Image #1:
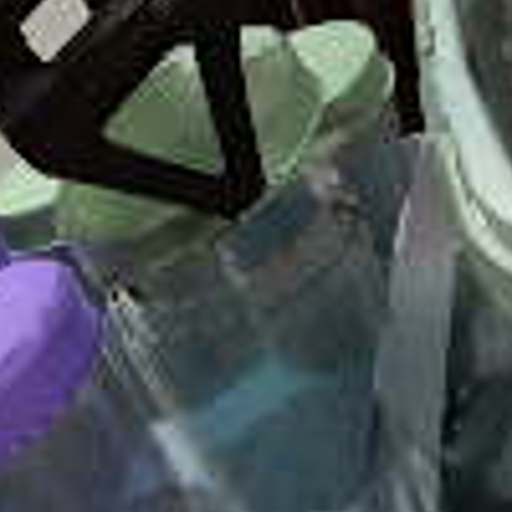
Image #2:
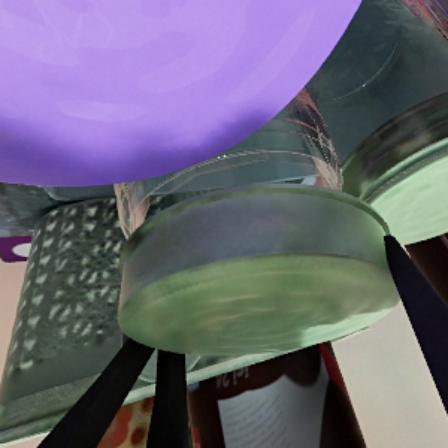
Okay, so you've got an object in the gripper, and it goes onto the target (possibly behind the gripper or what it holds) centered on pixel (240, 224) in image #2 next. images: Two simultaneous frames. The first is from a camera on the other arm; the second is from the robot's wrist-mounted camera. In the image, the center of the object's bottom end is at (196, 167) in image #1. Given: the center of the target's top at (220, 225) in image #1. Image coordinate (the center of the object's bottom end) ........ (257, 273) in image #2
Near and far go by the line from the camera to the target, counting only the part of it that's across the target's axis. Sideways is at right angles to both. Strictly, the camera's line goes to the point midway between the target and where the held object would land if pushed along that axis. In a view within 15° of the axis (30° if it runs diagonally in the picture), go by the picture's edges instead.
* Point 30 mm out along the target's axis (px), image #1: (189, 147)
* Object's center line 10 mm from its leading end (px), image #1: (180, 145)
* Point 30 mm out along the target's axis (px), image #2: (259, 294)
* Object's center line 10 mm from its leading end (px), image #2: (260, 297)
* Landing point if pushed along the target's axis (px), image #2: (243, 222)
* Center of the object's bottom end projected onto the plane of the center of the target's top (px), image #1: (219, 224)

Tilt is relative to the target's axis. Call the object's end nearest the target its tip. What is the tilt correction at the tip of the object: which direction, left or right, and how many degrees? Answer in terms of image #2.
Left, 8°

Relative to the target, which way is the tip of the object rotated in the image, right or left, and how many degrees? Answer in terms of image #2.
Right, 8 degrees

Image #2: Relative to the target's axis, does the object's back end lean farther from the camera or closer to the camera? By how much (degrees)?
11° closer

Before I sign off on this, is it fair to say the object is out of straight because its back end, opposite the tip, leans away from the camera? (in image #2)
No

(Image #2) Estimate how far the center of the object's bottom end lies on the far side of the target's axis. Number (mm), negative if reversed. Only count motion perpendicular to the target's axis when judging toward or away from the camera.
-1

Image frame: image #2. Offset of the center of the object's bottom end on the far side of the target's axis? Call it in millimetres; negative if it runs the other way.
-1

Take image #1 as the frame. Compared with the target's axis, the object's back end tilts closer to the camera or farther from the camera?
Closer

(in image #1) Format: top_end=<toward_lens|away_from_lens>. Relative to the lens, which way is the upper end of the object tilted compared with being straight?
top_end=toward_lens
